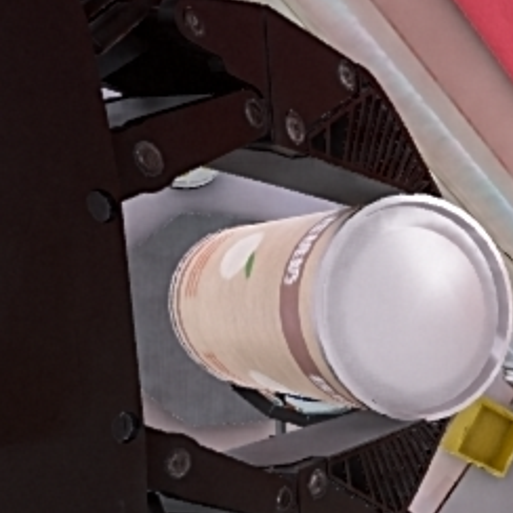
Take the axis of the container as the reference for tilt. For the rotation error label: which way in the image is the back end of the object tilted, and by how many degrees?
Right, 14°

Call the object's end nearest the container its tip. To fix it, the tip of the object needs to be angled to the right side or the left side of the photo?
It needs to be angled to the right side.

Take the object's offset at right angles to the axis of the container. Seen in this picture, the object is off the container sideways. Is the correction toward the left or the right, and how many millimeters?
Toward the right, 22 mm

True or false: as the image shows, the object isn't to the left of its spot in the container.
False

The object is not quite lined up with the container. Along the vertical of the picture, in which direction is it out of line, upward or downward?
Upward

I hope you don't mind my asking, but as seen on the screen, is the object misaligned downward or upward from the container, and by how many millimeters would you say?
Upward, 11 mm

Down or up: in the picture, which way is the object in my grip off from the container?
up
